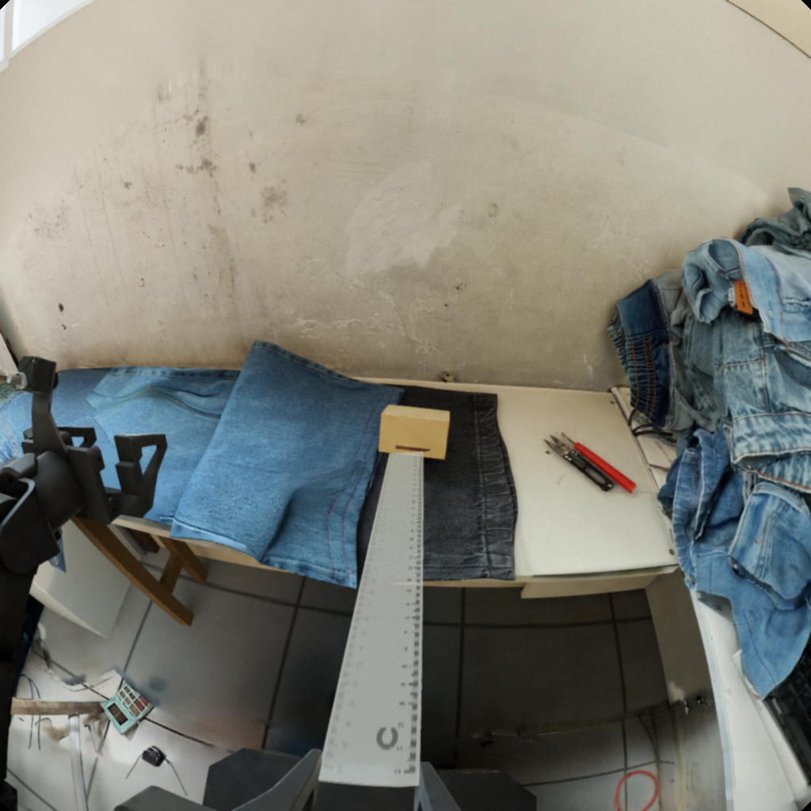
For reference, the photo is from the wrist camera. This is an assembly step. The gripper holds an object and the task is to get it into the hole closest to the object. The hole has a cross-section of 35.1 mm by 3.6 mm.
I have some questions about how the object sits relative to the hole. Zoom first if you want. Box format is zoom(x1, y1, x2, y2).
zoom(360, 390, 460, 490)
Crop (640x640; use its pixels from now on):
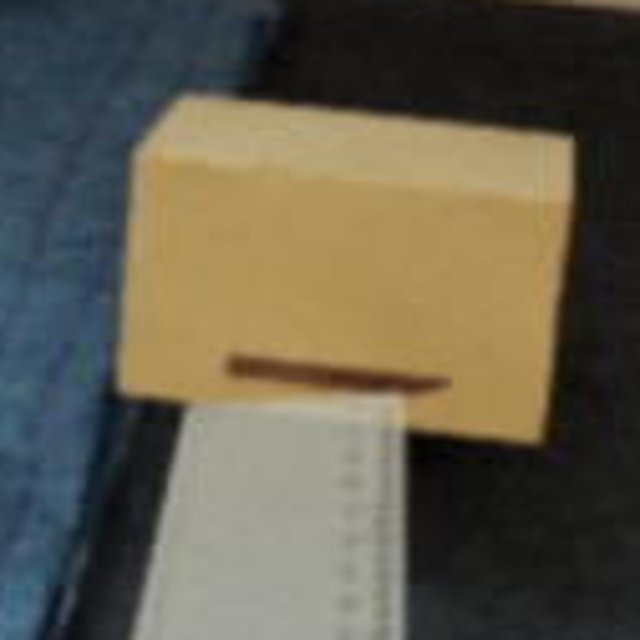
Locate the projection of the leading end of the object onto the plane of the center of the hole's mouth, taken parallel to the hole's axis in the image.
[298, 396]
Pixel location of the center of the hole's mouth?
[336, 377]
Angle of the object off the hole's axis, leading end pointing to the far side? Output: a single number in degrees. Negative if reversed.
-2
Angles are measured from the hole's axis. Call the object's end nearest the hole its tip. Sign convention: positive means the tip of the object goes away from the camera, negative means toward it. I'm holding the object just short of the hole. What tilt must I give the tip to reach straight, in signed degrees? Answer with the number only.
2
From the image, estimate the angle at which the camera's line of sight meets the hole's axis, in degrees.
18
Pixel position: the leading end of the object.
[295, 404]
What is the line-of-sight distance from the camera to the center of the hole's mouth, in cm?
39.0 cm
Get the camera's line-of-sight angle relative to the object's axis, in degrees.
21
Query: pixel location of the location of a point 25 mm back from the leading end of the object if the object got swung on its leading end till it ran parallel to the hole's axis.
[275, 456]
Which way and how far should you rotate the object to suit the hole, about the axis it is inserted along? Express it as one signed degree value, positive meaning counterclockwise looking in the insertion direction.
-10°
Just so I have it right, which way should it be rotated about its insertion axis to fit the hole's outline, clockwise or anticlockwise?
Clockwise
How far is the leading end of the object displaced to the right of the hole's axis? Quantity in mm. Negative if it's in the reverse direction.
-4.7
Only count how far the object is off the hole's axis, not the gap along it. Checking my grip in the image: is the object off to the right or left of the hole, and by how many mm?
Left, 4.7 mm
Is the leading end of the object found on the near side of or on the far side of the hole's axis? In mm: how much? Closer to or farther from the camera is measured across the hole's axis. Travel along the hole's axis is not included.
5.1 mm to the far side
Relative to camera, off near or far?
Far
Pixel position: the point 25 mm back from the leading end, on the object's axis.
[288, 465]
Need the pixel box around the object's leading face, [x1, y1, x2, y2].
[187, 391, 403, 416]
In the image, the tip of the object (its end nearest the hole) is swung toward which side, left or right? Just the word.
left
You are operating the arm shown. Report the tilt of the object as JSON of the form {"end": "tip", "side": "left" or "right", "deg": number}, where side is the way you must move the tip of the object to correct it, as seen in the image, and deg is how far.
{"end": "tip", "side": "right", "deg": 5}
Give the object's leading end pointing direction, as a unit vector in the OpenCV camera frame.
[0.04, -0.24, 0.97]
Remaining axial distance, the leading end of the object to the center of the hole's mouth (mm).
Hard to tell at this size: probably 0 to 18 mm. A closer look would help.
